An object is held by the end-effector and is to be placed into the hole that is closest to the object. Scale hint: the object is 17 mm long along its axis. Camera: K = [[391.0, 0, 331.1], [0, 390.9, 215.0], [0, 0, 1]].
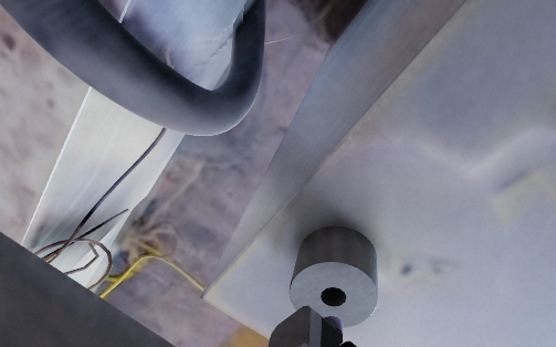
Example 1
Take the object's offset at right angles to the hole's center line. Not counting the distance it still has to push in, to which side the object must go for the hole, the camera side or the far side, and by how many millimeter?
To the far side, 2 mm.
